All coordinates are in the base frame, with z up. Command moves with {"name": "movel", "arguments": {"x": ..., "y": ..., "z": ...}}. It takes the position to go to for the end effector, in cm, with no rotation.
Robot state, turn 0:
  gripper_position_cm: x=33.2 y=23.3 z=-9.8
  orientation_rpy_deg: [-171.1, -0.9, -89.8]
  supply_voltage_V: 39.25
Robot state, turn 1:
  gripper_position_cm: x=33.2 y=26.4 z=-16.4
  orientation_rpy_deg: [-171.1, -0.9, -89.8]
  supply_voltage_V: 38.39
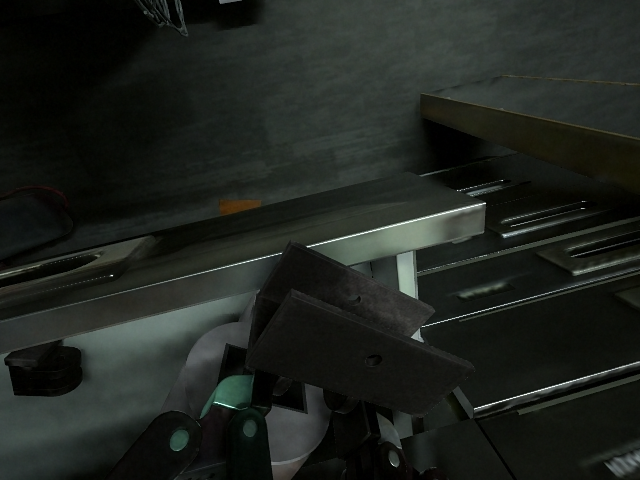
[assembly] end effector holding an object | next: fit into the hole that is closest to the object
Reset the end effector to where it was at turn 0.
{"name": "movel", "arguments": {"x": 33.2, "y": 23.3, "z": -9.8}}

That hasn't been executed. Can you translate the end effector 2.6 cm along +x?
{"name": "movel", "arguments": {"x": 35.8, "y": 26.4, "z": -16.4}}
